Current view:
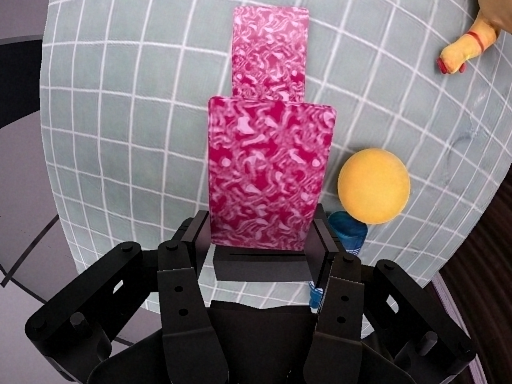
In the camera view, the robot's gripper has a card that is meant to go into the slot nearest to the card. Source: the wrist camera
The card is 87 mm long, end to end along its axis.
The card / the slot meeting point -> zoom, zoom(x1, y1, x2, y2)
zoom(140, 50, 440, 350)
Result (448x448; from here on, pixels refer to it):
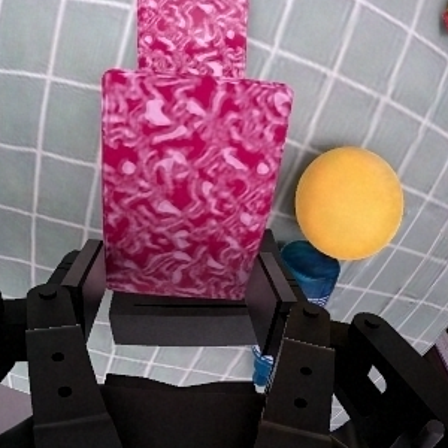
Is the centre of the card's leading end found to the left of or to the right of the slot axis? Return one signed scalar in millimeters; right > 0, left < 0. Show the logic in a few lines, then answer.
Leading end at [175, 296], slot at [192, 305]
Gap along the axis ≈ 25.5 mm
Pushed straight in, it lands at [175, 334]
Its miss has a component of 16.2 px left
Scale that way ≈ 2.09 px/mm
Offset = 16.2 / 2.09 = 7.8 mm
Answer: -7.8
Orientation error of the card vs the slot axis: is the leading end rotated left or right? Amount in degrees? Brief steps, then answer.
Leading end at [175, 296]
50 mm back along its center line: [188, 187]
If it were straight, that would be at [175, 187]
The difference has a component of 12.9 px right
At about 3.1 px/mm, that's 12.9 / 3.1 = 4.2 mm
Its back end leans asin(4.2 / 50) = 5° that way, so its leading end points left
Answer: left, 5°
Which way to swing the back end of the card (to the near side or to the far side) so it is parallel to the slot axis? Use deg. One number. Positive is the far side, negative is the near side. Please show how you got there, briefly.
If it were straight, the card would be seen about 44° from end-on
It's seen about 44° from end-on
Its back end leans 44 - 44 = 0°
Answer: 0
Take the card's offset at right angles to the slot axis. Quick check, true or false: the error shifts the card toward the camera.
True
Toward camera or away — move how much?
18.3 mm away from the camera.
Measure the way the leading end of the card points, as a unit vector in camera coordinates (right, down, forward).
[-0.08, 0.85, 0.53]
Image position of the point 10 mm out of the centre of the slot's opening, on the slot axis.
[193, 291]
